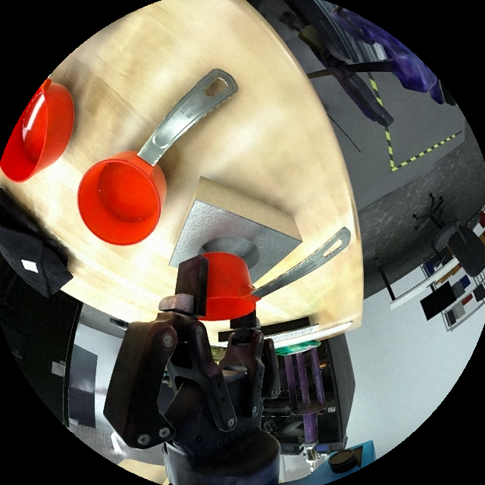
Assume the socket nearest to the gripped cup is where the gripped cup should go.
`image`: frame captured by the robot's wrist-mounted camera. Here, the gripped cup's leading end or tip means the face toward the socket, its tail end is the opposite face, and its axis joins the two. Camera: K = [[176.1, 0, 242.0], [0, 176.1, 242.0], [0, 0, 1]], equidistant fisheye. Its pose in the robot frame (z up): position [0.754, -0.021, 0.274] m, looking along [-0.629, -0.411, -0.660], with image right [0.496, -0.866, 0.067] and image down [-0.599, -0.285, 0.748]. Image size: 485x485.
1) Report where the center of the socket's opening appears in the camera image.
[229, 258]
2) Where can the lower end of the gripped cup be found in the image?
[215, 269]
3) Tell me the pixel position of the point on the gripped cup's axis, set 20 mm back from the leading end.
[217, 292]
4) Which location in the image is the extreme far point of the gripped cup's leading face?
[216, 283]
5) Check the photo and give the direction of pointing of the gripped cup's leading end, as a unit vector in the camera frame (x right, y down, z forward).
[-0.15, -0.76, 0.64]
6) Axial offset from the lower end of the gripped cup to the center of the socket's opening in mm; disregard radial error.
12.3 mm
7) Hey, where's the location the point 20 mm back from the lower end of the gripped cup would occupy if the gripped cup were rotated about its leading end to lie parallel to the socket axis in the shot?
[215, 292]
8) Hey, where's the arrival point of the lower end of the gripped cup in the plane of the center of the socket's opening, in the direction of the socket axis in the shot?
[215, 257]
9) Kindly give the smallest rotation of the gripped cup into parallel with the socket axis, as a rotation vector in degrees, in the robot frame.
[-5, -1, 0]
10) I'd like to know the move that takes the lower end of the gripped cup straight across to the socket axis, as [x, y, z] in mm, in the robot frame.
[3.8, -10.5, 0.0]
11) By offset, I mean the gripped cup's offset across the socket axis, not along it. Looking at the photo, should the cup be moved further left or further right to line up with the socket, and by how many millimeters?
Further right, 11.1 mm
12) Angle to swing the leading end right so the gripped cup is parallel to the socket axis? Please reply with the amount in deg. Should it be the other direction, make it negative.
5
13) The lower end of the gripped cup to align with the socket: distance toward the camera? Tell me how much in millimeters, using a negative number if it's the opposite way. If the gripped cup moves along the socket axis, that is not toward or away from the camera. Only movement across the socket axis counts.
-0.9
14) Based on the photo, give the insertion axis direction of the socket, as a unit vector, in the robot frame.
[0.00, 0.00, -1.00]
